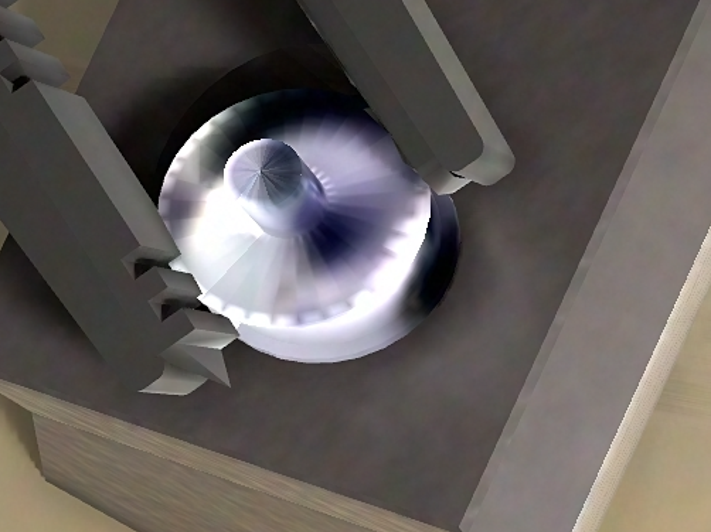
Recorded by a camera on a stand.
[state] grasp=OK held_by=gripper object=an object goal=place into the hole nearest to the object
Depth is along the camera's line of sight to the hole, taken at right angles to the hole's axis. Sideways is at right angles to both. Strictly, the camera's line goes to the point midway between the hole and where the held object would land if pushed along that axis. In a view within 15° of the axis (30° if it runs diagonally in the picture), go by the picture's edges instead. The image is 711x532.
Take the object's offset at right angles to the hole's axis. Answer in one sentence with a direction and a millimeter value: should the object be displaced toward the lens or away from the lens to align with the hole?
It should be displaced 10.9 mm away from the lens.
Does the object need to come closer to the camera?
No.
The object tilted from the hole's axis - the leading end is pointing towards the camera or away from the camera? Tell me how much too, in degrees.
Away, 9°
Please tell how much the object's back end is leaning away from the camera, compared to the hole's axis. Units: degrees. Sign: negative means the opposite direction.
-9
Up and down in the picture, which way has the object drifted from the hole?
Down
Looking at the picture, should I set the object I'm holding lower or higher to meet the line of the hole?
higher
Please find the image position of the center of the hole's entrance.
[286, 176]
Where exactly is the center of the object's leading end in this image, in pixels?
[325, 245]
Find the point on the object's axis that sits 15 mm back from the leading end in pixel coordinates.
[252, 172]
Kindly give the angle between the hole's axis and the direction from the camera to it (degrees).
44°
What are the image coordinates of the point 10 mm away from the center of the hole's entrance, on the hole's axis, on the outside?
[219, 126]
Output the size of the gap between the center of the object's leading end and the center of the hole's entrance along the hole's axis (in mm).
2.5 mm
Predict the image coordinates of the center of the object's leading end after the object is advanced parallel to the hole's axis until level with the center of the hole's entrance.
[342, 257]
